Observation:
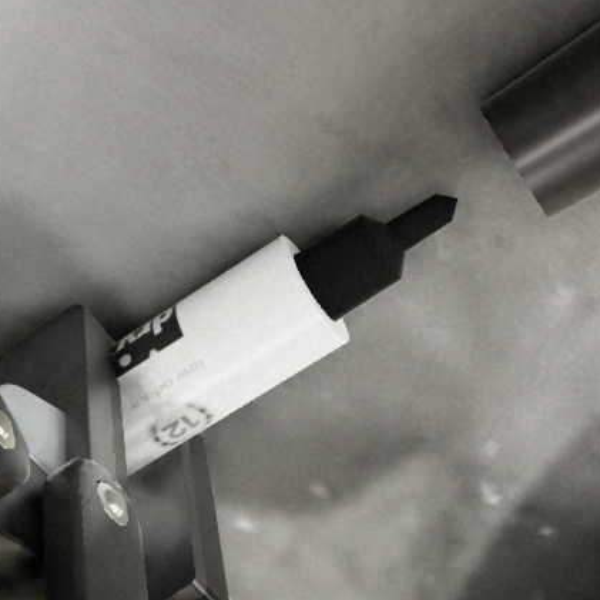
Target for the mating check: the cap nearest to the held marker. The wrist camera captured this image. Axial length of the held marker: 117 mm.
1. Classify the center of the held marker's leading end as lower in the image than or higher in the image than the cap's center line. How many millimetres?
lower, 0.1 mm
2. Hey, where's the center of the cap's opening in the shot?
[513, 163]
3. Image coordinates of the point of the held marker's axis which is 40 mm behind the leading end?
[191, 365]
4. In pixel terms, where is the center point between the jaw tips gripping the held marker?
[78, 409]
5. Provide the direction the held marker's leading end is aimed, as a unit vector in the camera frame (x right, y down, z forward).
[0.82, -0.52, -0.21]
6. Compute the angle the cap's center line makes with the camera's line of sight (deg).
90°
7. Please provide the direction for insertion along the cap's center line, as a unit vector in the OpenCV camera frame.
[0.83, -0.52, -0.22]
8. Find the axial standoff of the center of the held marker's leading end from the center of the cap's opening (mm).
7.8 mm
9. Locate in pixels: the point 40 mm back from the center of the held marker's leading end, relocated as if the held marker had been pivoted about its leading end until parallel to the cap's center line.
[190, 363]
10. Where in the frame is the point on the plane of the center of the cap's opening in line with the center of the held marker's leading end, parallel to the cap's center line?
[513, 164]
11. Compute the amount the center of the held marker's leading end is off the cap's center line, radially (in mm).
1.7 mm
